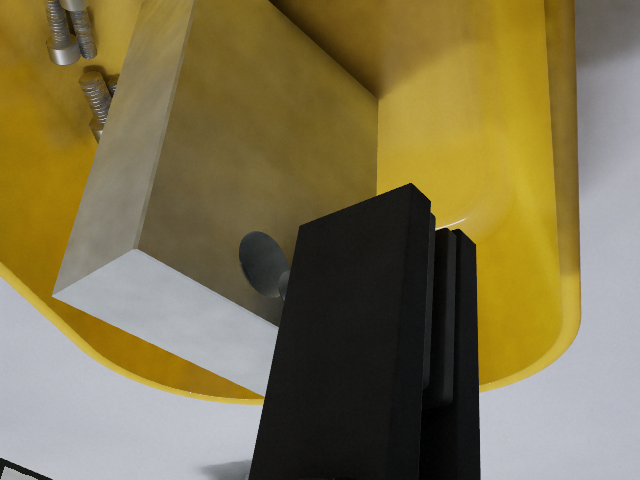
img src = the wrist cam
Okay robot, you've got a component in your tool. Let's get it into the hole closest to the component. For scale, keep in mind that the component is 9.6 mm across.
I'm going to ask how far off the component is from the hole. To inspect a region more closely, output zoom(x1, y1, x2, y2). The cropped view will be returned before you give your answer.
zoom(190, 220, 380, 410)
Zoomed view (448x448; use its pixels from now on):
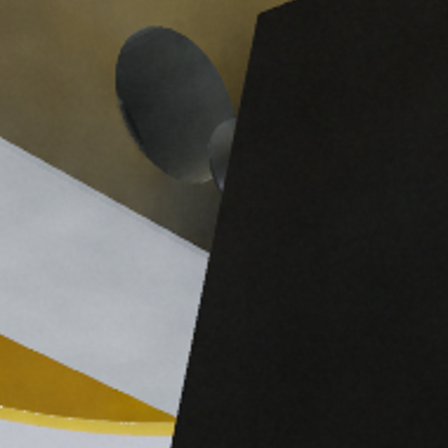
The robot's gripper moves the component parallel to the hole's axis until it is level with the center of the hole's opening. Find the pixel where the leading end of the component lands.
[220, 179]
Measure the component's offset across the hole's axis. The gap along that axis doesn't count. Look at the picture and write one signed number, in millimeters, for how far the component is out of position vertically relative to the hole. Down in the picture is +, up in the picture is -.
+8 mm
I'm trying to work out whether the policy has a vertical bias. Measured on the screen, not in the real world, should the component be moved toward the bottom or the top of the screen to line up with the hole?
Top
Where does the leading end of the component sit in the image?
[238, 171]
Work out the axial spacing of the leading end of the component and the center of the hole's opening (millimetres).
2 mm
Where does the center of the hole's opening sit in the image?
[177, 103]
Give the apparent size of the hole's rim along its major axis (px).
165 px
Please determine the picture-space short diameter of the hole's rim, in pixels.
106 px
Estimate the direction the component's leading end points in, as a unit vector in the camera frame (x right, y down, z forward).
[-0.77, 0.37, 0.51]
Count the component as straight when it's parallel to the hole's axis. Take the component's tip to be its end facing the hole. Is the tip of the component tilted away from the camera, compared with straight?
No
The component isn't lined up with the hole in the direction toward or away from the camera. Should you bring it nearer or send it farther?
Nearer
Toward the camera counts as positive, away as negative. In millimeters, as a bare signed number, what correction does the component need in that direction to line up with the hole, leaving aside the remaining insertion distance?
1
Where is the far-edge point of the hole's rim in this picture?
[224, 83]
